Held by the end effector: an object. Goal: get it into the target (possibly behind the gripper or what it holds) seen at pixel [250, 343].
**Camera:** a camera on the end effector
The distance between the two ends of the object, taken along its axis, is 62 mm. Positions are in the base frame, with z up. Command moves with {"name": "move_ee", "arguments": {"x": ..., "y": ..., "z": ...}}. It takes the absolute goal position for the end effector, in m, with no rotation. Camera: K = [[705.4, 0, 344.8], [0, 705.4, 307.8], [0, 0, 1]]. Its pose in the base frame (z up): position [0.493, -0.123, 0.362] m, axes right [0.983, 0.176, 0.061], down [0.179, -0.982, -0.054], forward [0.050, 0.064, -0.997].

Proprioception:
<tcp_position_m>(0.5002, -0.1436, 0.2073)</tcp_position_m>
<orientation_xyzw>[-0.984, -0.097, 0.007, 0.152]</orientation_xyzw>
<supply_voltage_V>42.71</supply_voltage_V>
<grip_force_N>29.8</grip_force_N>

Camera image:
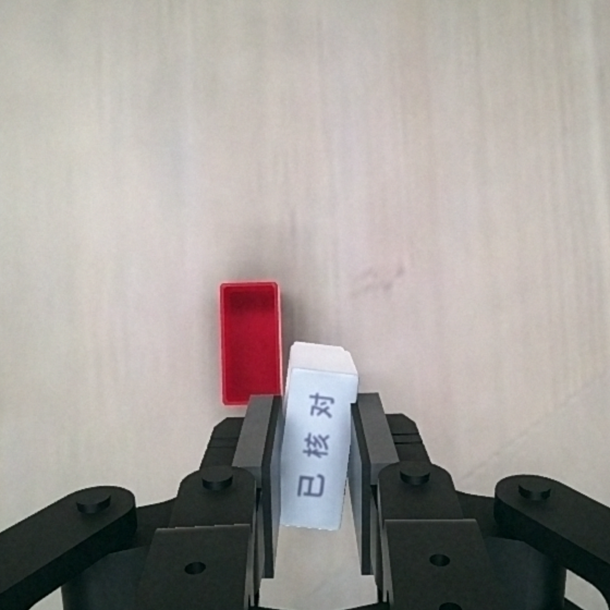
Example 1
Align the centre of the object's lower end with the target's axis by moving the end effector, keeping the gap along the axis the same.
{"name": "move_ee", "arguments": {"x": 0.4788, "y": -0.1298, "z": 0.2073}}

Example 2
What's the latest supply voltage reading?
42.71 V
